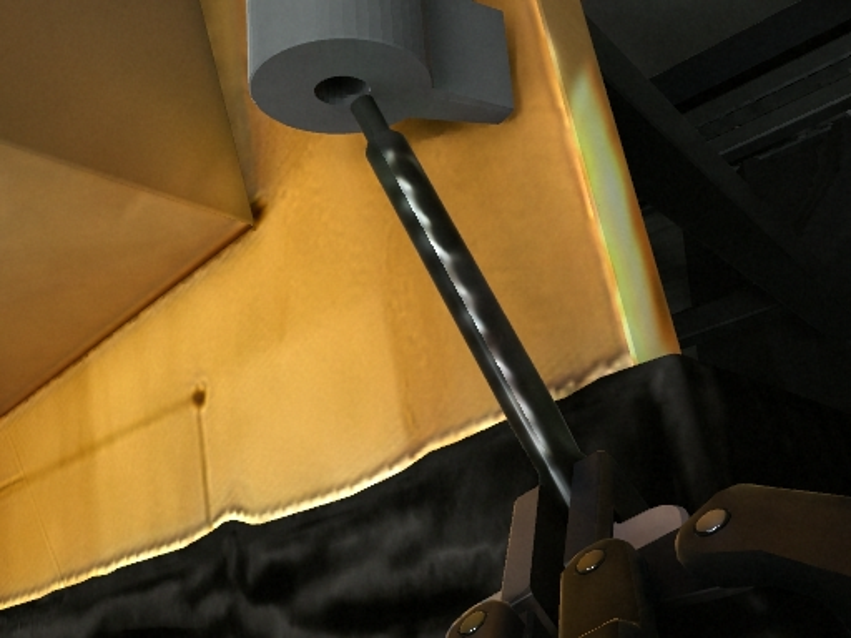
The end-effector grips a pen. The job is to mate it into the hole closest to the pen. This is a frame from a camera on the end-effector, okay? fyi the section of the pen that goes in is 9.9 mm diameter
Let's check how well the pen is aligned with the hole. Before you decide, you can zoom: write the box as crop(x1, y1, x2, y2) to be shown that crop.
crop(260, 50, 450, 240)
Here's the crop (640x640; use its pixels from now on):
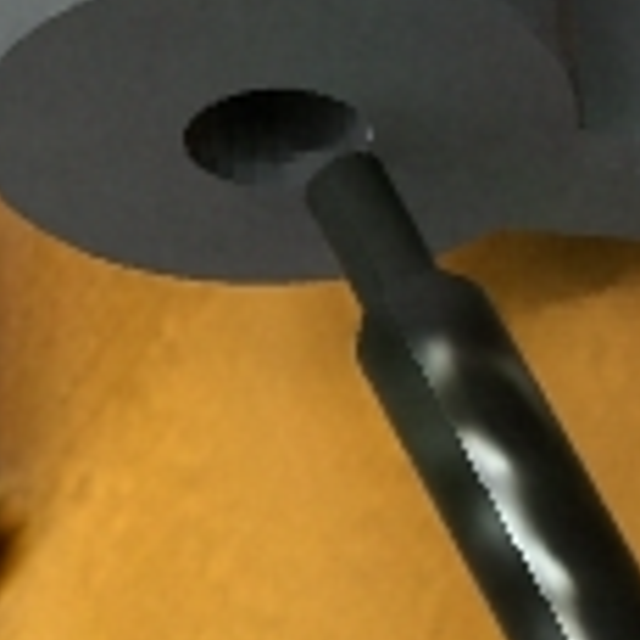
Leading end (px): (343,183)
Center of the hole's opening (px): (277,139)
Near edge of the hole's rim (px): (273,88)
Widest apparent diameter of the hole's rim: 189 px
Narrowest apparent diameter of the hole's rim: 99 px
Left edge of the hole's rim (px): (182,143)
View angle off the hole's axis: 59°
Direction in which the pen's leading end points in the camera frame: [-0.44, -0.83, 0.34]
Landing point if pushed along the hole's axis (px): (340,135)
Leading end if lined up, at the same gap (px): (279,187)
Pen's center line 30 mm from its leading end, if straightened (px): (368,591)

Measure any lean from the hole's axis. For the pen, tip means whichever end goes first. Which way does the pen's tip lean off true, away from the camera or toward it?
Away

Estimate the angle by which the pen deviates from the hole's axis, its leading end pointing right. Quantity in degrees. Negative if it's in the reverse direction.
-21

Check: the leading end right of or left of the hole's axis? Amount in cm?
Right, 0.44 cm

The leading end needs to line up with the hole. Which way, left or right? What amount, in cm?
Left, 0.44 cm
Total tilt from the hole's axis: 22°
